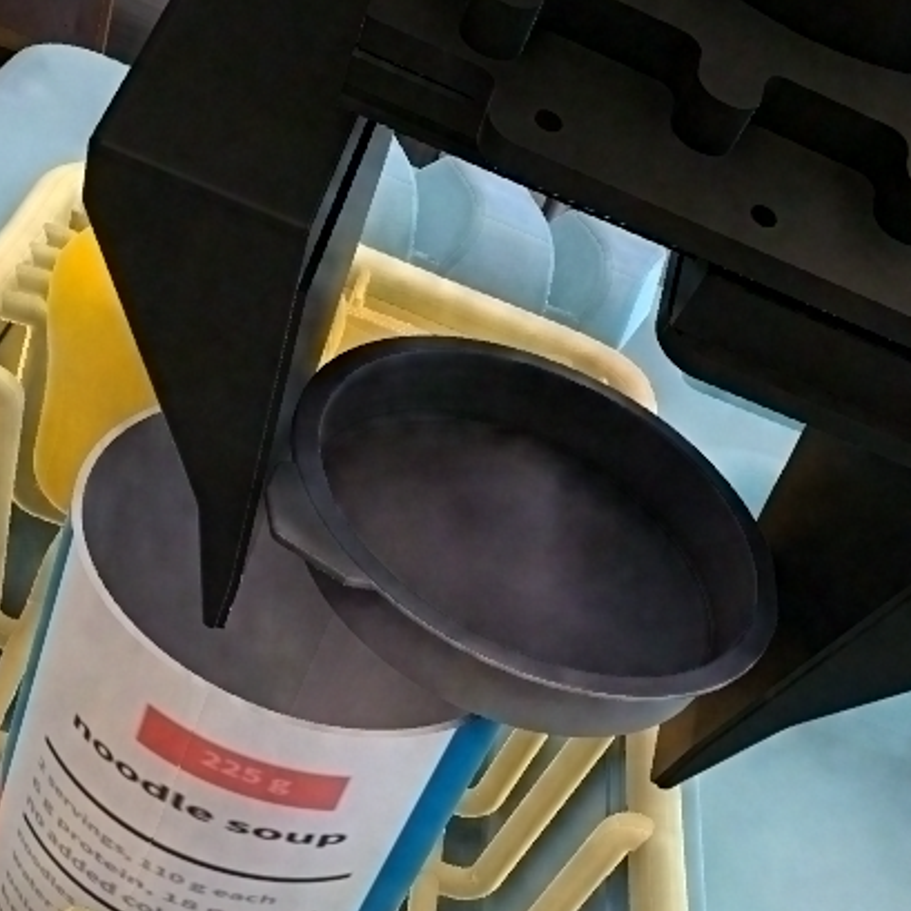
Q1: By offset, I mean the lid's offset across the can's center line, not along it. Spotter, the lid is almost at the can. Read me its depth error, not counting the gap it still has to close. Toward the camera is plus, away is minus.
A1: -8.6 mm
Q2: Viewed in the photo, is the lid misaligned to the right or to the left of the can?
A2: Right
